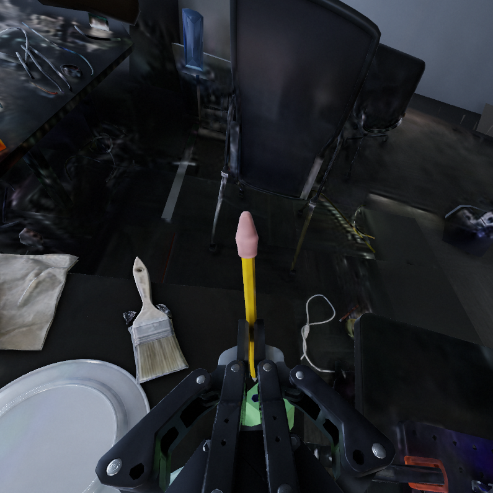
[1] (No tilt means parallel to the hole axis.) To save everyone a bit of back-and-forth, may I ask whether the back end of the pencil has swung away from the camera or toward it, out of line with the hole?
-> Toward
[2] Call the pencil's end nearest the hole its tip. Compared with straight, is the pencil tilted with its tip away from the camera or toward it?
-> It's tilted with its tip away from the camera.
